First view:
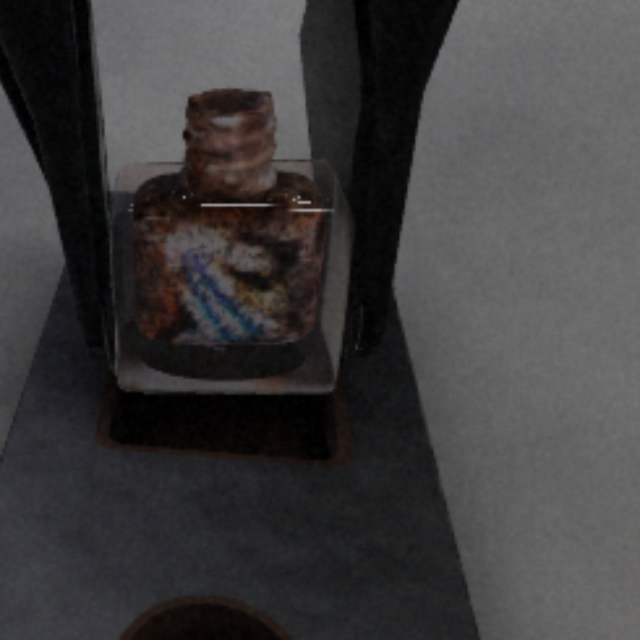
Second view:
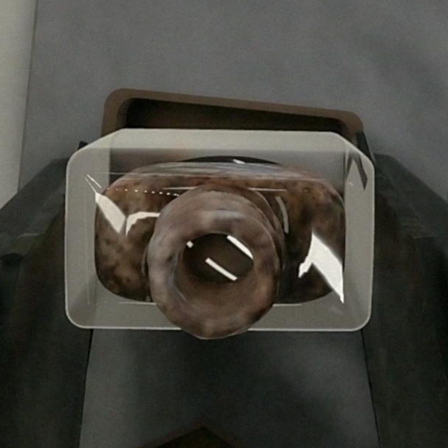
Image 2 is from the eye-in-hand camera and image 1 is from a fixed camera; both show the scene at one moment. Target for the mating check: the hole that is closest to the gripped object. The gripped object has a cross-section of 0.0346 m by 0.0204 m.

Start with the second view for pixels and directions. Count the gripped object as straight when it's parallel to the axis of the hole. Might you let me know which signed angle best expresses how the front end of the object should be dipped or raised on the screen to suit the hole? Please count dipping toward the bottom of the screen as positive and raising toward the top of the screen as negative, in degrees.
+1.8°
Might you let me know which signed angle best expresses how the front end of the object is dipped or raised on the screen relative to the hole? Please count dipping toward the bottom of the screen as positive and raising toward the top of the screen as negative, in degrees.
-1.8°
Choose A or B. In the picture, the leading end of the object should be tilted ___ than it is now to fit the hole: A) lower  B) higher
A
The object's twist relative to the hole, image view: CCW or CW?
CCW
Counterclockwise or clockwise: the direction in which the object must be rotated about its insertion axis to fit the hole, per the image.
clockwise
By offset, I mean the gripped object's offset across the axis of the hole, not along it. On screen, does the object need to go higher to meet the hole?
Yes
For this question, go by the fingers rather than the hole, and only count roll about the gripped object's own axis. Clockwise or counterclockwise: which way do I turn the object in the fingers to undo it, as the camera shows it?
counterclockwise
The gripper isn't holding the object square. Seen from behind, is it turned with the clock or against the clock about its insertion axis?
It's turned with the clock.
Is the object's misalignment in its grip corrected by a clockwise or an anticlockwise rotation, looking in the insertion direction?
Anticlockwise
